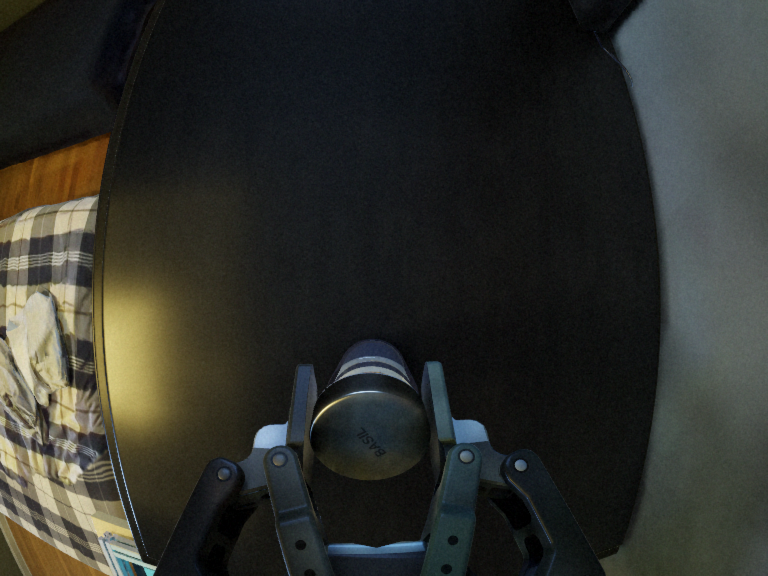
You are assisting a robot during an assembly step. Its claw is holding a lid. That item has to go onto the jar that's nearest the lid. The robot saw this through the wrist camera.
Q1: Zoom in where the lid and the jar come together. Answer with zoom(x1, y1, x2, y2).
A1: zoom(270, 310, 460, 500)
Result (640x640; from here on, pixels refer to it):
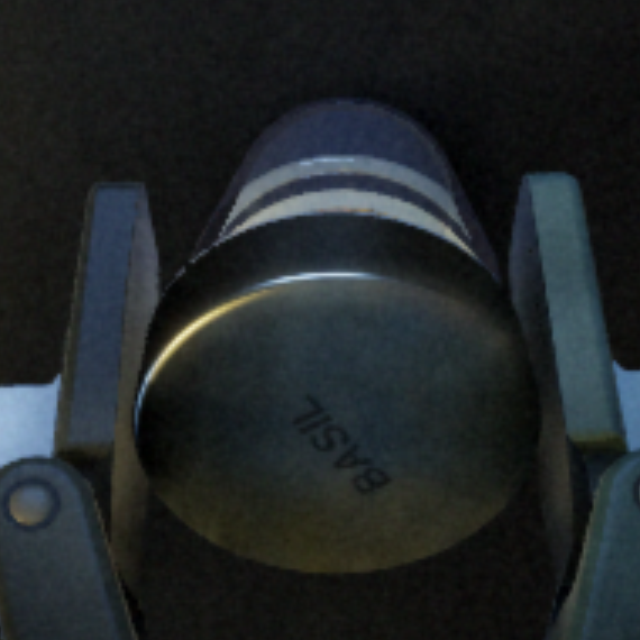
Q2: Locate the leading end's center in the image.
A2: [335, 368]
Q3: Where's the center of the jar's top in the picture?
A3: [343, 315]
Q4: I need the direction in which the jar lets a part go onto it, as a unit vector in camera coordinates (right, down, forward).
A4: [-0.03, 0.03, 1.00]
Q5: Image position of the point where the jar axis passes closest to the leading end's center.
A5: [342, 365]
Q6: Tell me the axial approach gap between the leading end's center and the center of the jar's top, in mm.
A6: 21 mm
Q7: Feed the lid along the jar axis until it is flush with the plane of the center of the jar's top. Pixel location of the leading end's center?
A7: [337, 317]
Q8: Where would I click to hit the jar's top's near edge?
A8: [348, 161]
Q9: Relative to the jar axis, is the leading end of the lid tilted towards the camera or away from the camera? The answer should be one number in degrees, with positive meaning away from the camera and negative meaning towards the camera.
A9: -19.3
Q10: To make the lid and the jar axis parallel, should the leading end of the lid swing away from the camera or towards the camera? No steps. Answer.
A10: Away
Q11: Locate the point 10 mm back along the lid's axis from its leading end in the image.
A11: [336, 423]
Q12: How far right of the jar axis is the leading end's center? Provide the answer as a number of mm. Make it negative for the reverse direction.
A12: -1
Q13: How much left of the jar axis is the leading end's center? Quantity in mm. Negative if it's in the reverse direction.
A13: 1
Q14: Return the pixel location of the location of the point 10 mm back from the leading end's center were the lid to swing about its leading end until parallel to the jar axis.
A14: [334, 397]
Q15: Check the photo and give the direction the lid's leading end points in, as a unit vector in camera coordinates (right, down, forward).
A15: [-0.05, -0.30, 0.95]
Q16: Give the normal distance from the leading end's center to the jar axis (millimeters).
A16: 1 mm
